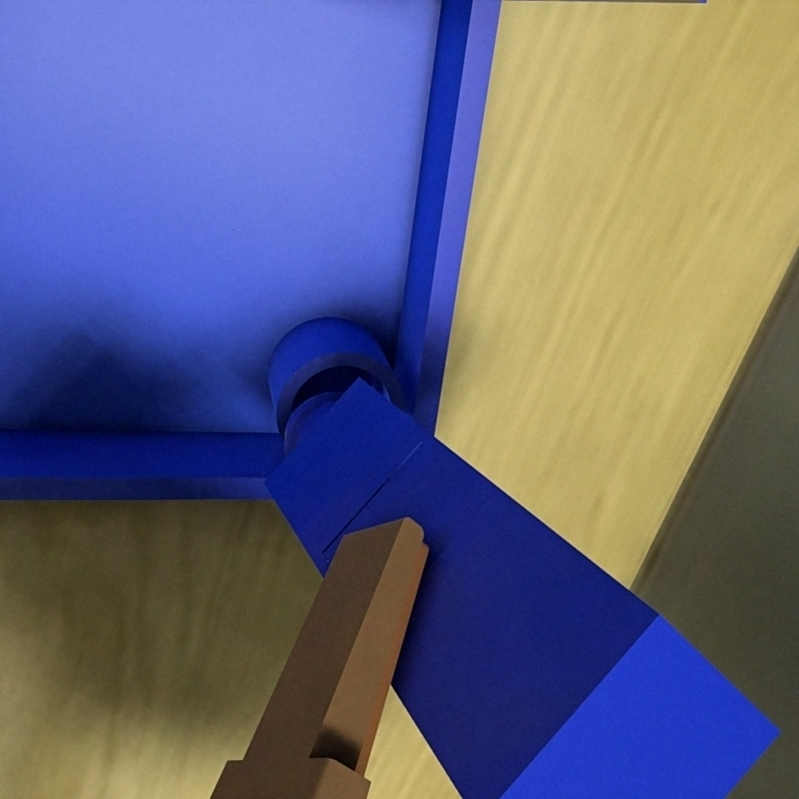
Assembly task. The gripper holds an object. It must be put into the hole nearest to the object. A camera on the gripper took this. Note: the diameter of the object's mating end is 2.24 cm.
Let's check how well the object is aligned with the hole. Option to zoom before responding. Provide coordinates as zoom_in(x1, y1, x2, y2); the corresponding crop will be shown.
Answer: zoom_in(100, 350, 520, 770)
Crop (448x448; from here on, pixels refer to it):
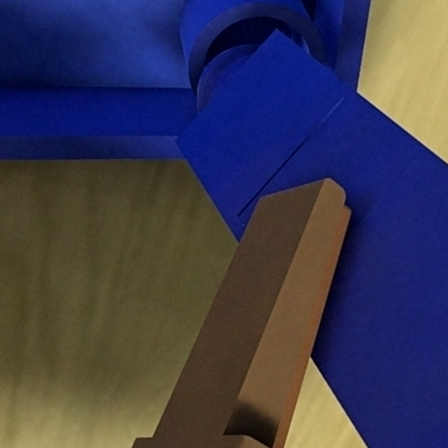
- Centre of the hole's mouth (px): (257, 66)
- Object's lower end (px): (240, 88)
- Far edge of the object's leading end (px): (254, 126)
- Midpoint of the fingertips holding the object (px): (391, 270)
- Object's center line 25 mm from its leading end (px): (277, 127)
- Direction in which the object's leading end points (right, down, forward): [-0.37, -0.28, 0.89]
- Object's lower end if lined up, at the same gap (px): (260, 73)
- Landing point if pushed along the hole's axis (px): (238, 80)

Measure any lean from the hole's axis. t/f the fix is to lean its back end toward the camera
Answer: false

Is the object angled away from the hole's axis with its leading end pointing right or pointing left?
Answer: Left

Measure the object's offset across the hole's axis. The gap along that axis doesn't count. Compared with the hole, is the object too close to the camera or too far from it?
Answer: Too far

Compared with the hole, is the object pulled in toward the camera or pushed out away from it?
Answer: Pushed out

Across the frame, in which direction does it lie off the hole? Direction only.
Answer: left

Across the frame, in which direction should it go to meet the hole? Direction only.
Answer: right
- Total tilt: 12°
